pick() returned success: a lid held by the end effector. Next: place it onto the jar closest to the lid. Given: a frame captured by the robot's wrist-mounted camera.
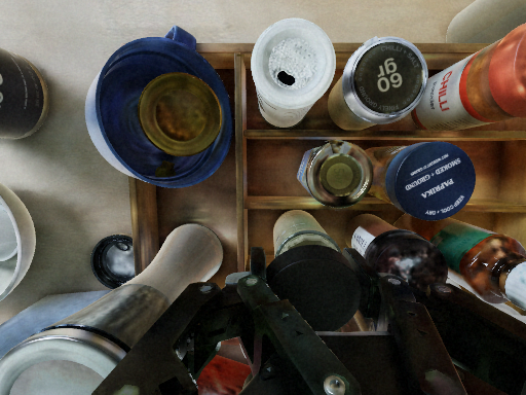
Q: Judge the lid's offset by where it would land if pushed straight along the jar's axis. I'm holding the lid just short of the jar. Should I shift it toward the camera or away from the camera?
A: I should shift it away from the camera.
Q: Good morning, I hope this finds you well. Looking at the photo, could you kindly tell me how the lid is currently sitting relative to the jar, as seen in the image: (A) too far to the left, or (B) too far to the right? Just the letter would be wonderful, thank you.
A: A
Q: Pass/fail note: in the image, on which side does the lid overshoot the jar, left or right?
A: Left
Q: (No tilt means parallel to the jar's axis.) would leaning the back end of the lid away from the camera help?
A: no
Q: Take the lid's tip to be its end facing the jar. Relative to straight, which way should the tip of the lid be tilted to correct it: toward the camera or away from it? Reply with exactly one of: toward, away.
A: away
